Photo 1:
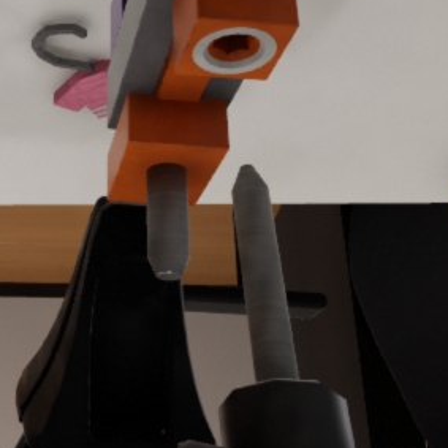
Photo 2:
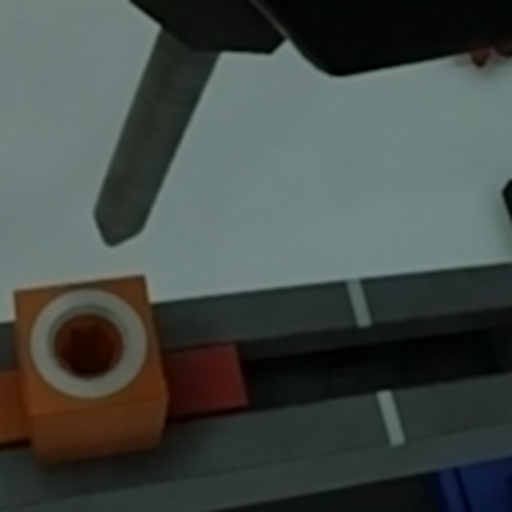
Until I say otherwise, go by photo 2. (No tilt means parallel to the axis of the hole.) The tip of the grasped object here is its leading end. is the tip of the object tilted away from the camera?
no

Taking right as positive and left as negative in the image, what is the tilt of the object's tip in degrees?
-9°

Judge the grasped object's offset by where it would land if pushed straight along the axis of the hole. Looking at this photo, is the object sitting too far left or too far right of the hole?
It's sitting too far right.

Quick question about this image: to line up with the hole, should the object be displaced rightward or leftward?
It should be displaced leftward.
